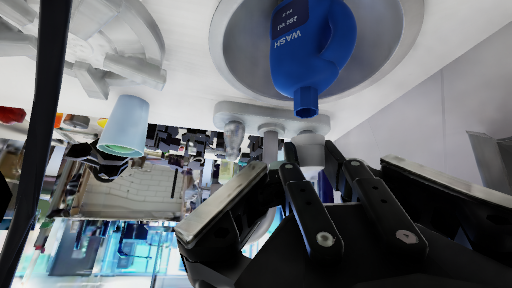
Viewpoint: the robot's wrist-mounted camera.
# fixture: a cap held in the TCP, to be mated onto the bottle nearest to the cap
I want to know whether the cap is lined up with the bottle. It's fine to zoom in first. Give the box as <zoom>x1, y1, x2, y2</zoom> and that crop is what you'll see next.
<zoom>260, 70, 370, 180</zoom>
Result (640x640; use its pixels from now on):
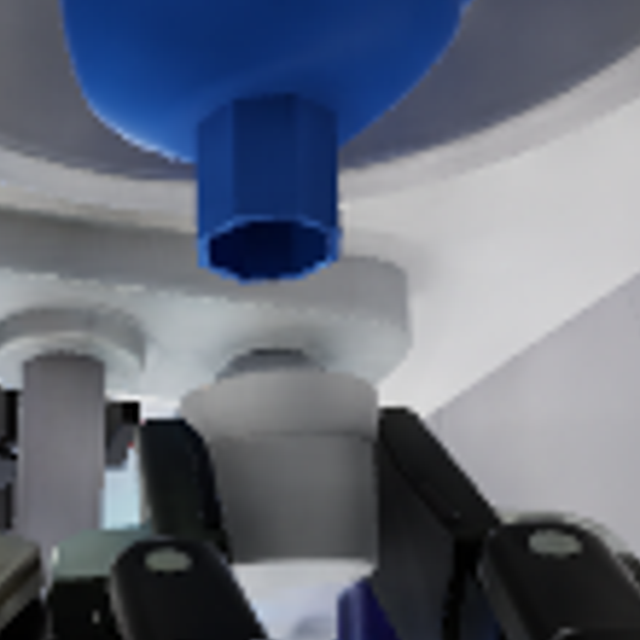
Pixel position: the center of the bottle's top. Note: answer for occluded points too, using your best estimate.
(268, 251)
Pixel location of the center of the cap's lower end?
(275, 399)
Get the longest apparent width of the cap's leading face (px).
201 px
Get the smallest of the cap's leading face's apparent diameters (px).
56 px
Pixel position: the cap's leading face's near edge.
(274, 369)
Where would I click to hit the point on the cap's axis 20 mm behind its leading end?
(288, 552)
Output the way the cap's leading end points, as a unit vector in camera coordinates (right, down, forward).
[-0.02, -0.96, 0.27]
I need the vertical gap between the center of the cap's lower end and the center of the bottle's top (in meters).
0.0216 m
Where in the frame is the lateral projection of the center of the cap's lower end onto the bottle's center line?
(273, 398)
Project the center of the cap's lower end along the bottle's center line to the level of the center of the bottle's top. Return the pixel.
(270, 251)
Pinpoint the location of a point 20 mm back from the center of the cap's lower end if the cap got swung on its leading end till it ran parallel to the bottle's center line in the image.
(280, 548)
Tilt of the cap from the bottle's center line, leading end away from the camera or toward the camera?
Toward
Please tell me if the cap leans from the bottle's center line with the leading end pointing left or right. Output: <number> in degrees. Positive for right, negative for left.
-3
